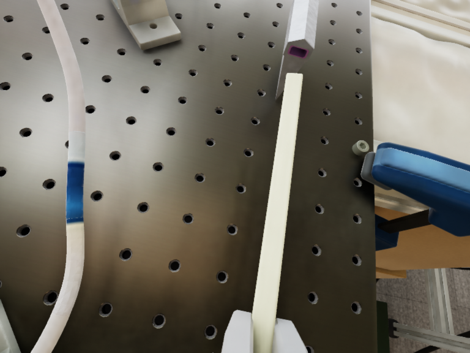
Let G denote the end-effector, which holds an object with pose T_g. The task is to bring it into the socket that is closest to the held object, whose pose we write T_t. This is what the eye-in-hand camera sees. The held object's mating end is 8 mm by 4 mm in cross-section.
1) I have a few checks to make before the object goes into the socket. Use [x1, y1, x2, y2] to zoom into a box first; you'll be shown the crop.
[250, 0, 410, 160]
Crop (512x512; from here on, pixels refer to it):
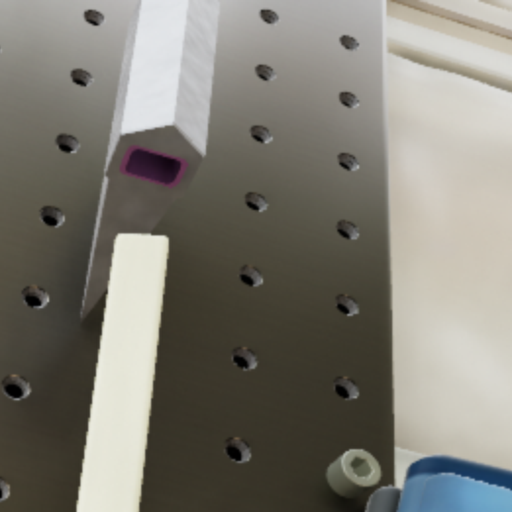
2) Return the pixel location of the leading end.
(141, 241)
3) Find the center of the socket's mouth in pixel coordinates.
(153, 166)
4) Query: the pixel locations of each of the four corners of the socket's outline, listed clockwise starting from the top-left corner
(133, 147), (183, 161), (171, 185), (123, 171)
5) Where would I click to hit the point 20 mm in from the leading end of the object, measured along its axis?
(128, 348)
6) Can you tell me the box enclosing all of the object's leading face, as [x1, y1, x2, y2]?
[115, 230, 169, 252]
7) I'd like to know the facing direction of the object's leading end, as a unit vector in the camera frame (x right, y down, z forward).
[0.18, -0.92, 0.36]
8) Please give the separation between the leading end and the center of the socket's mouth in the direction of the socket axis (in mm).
27.0
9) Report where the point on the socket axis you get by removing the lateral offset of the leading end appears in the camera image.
(137, 282)
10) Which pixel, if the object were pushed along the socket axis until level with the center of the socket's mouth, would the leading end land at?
(157, 122)
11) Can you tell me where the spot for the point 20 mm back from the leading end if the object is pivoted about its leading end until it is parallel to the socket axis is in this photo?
(128, 343)
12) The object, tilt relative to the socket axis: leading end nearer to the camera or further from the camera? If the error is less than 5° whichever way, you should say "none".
none
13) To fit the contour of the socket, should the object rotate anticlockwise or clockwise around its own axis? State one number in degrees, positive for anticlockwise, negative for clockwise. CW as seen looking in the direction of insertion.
-15.3
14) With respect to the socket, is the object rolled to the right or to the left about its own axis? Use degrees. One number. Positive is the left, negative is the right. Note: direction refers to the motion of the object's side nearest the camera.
15.3
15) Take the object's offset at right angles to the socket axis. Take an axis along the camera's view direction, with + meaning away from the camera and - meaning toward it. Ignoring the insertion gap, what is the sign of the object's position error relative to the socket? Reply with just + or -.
-
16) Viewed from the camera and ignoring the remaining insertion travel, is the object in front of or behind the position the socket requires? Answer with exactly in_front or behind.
in_front
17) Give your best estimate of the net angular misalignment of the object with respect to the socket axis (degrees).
2.8
